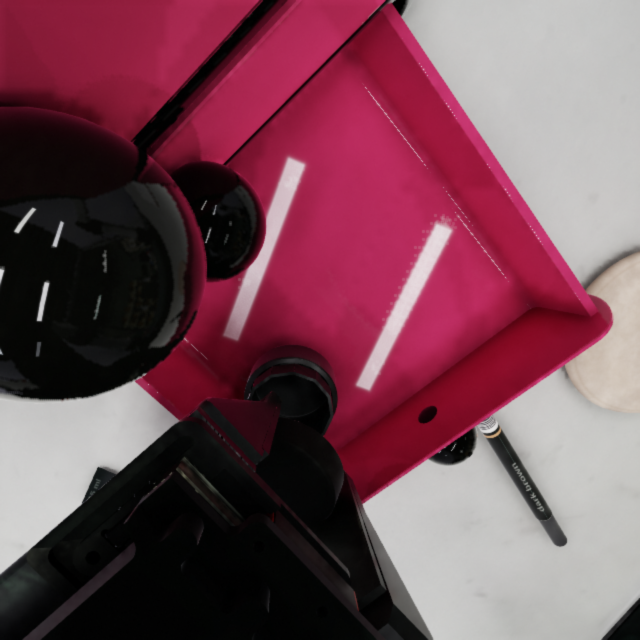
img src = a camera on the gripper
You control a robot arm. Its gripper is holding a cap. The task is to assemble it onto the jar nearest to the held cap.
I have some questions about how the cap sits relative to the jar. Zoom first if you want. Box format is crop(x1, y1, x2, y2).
crop(200, 320, 440, 560)
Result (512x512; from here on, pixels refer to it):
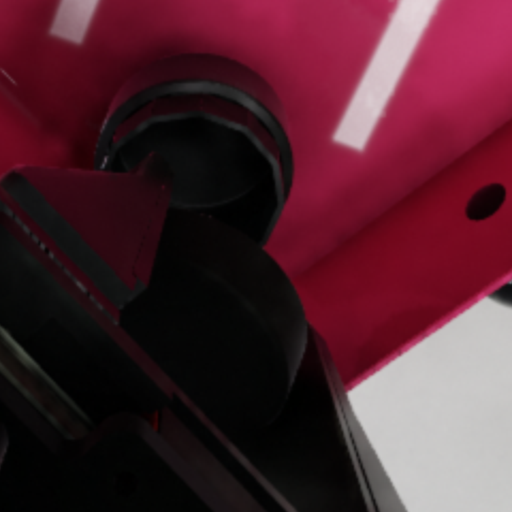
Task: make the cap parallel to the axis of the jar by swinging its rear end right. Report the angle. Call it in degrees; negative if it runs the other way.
+19
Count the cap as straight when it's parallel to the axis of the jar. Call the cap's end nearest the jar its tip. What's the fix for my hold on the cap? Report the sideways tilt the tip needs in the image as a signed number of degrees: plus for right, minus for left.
-19°
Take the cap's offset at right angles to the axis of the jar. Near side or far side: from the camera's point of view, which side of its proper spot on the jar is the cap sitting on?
Far side
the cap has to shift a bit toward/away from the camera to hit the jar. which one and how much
toward, 13.1 mm
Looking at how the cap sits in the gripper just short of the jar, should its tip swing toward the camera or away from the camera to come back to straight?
Its tip should swing 10° away from the camera.
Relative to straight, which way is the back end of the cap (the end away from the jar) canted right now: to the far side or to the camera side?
Far side
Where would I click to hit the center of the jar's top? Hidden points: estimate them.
[190, 195]
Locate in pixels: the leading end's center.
[196, 301]
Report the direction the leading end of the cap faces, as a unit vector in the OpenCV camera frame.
[0.33, -0.40, 0.85]
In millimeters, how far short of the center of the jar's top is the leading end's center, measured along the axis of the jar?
18.2 mm
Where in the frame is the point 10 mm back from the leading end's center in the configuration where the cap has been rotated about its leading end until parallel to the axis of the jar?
[193, 335]
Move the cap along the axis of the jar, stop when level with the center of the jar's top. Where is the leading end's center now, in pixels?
[200, 248]
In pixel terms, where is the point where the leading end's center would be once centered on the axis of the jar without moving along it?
[184, 245]
